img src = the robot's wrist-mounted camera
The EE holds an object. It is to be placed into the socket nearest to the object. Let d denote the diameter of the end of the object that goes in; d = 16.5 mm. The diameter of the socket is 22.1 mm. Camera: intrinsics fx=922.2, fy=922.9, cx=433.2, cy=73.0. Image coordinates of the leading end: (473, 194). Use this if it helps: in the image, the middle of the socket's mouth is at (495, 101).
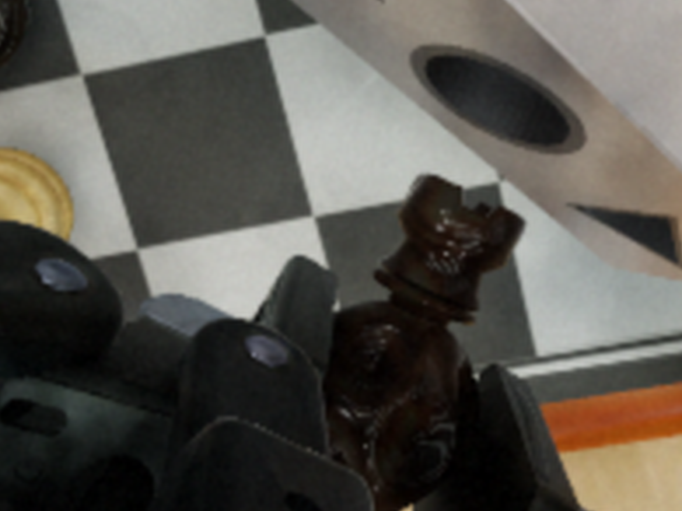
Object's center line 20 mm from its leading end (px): (410, 333)
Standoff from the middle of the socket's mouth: 13 mm
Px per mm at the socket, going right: 7.2
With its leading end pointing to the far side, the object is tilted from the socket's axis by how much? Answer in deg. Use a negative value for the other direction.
-11
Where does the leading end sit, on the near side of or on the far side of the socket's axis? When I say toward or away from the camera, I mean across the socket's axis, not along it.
Far side
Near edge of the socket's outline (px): (509, 73)
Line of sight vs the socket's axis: 69°
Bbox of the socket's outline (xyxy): [424, 54, 569, 145]
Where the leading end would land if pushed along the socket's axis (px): (512, 117)
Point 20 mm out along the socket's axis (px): (429, 227)
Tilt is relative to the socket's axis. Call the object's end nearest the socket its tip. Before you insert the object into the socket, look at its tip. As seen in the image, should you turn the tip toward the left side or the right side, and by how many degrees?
The right side, 3 degrees
